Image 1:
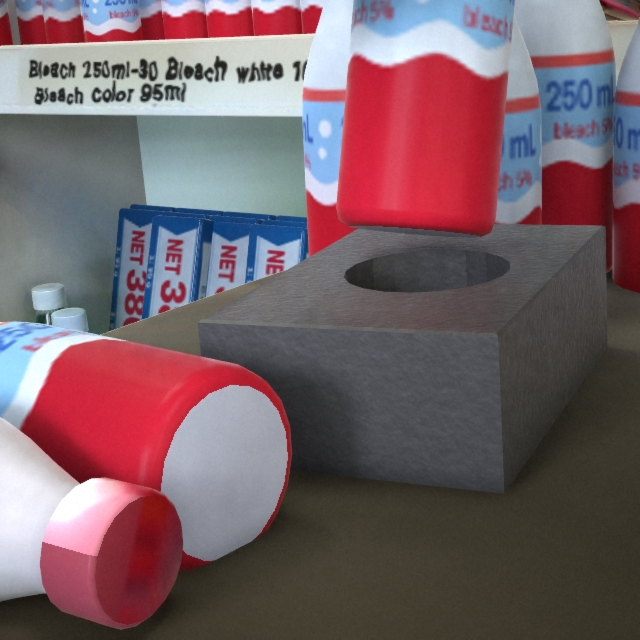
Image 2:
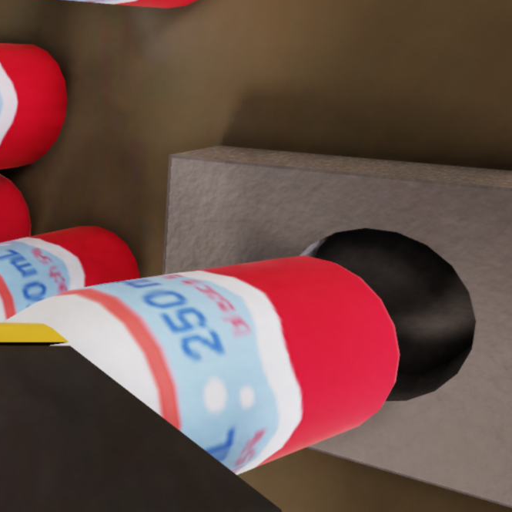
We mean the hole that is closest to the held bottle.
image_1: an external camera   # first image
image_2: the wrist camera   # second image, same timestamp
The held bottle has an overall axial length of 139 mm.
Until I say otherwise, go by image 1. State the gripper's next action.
Tilt the held bottle's back end 8° to the left and 15° nearer to the camera, pivoting on its leading end. Shift the held bottle 2.9 mm to the right and 12.4 mm nearer to the camera. Then push it straight in.
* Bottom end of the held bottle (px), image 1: [414, 231]
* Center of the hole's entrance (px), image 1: [426, 269]
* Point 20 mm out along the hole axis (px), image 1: [423, 198]
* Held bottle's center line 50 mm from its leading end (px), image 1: [429, 55]
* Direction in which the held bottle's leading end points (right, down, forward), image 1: [-0.08, 1.00, 0.03]
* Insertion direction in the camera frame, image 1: [0.08, 0.96, 0.27]
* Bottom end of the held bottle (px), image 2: [317, 340]
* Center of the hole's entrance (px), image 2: [370, 315]
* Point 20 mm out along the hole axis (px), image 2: [351, 335]
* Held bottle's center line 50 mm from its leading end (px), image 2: [191, 373]
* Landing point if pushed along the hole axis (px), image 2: [326, 332]
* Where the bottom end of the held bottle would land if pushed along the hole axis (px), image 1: [416, 259]
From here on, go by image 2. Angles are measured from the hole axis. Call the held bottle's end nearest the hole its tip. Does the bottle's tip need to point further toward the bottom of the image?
No
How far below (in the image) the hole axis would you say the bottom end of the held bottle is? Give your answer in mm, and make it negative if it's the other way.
6.6
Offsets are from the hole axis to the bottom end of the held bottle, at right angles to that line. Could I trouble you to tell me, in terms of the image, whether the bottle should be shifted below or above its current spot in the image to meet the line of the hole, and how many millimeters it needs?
Above, 6.6 mm
